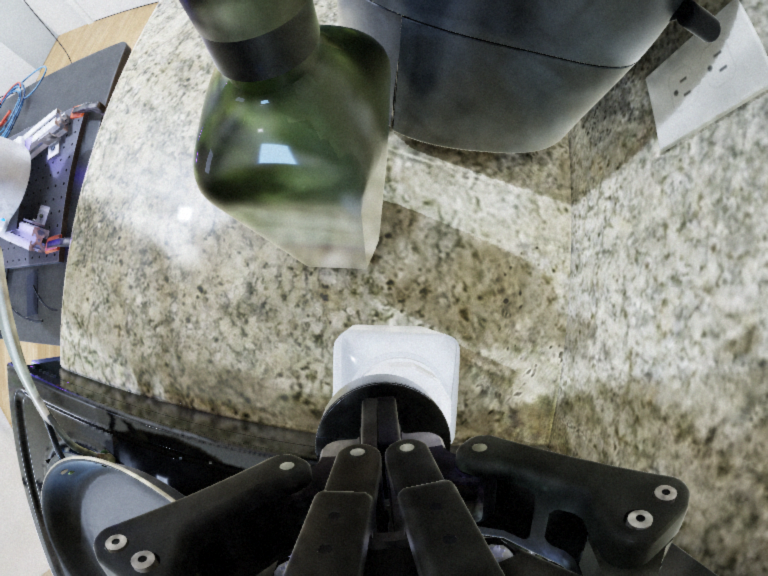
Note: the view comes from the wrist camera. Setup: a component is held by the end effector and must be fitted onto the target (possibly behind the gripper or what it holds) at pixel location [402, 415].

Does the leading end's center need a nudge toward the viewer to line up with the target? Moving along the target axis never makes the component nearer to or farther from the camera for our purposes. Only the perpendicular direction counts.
yes

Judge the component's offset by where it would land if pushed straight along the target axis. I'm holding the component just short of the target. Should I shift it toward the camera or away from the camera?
I should shift it toward the camera.

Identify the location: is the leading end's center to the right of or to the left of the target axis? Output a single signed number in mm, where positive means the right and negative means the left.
-11

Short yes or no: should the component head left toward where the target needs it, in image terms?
No
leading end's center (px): (381, 432)
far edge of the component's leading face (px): (391, 483)
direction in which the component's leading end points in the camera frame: [-0.06, 0.06, 1.00]
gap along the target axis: 10 mm
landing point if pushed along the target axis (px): (380, 425)
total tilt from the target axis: 1°
